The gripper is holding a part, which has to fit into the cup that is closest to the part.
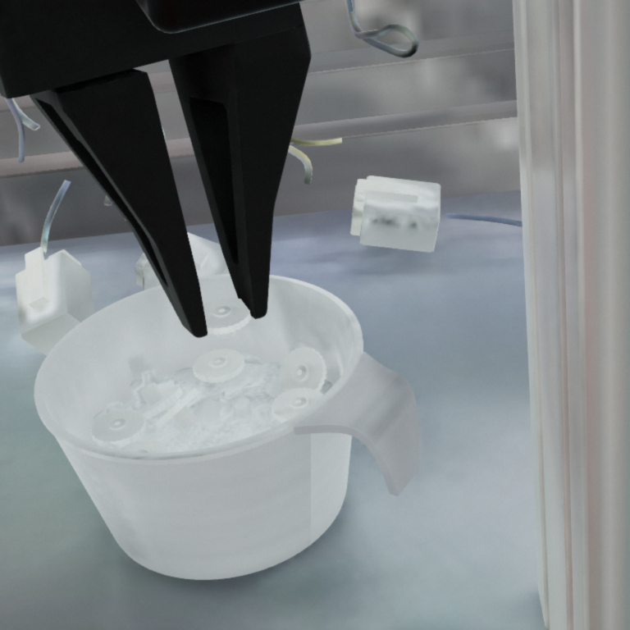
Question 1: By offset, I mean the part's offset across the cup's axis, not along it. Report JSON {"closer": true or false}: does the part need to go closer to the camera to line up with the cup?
{"closer": false}
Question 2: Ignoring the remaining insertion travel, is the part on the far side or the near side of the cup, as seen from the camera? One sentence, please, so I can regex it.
It is on the near side.
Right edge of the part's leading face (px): (235, 331)
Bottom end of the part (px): (226, 333)
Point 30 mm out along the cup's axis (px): (178, 262)
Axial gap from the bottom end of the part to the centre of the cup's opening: 7.3 mm
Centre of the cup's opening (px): (198, 354)
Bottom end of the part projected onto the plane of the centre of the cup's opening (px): (230, 355)
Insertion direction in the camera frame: [0.13, 0.85, 0.51]
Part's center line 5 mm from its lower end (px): (223, 318)
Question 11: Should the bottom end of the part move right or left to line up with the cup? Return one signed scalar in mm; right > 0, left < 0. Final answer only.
-8.8
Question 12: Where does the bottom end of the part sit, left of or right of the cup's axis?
Right
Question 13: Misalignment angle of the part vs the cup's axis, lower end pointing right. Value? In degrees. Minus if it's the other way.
0
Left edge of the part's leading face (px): (217, 335)
